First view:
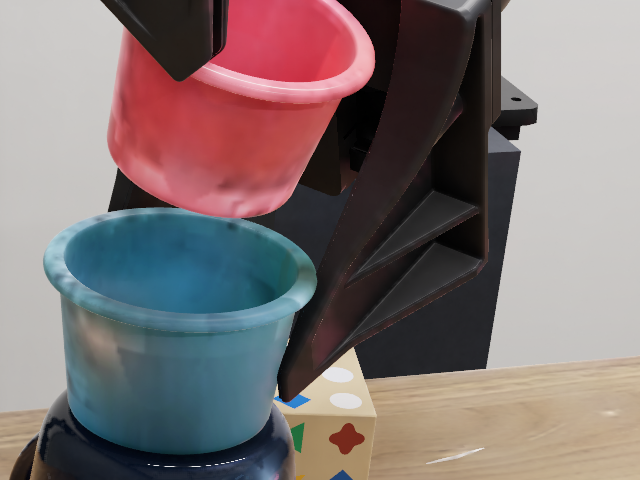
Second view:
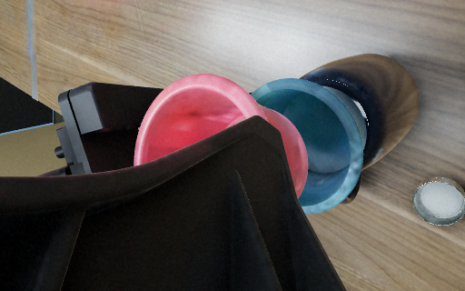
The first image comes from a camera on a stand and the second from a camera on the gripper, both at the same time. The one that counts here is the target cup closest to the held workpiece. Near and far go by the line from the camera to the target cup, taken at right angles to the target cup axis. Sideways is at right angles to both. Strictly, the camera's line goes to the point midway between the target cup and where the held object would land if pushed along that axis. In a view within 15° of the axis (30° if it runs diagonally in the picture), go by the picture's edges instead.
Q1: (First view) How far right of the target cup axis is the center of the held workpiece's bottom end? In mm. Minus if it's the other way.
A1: 2.6

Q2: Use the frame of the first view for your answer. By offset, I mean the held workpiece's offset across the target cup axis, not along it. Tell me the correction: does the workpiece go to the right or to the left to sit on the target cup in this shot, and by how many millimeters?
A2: To the left, 2.6 millimeters

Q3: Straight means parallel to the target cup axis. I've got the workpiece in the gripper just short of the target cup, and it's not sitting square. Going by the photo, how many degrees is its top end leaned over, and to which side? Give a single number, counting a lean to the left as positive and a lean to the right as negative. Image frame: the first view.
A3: -11°

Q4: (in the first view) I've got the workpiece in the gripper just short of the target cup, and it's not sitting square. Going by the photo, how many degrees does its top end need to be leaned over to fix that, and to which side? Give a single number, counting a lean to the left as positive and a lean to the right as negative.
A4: 11°

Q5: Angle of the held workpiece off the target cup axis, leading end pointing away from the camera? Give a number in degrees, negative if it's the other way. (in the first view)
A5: 10

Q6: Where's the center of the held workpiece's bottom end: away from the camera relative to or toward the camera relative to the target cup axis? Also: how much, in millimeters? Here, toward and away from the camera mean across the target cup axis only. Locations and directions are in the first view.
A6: Away, 1.1 mm

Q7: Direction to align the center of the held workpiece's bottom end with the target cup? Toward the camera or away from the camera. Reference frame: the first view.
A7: Toward
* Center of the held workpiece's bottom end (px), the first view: (200, 162)
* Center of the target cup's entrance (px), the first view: (181, 260)
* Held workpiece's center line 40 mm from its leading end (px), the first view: (241, 37)
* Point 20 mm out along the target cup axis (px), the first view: (187, 194)
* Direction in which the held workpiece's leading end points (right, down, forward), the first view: [-0.30, 0.79, 0.53]
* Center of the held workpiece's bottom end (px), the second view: (257, 163)
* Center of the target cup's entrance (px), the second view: (289, 149)
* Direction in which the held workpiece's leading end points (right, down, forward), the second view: [0.59, 0.00, 0.81]
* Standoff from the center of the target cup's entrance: 29.4 mm
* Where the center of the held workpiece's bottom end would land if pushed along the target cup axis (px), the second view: (285, 148)
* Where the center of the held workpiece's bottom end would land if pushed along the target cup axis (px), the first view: (190, 259)
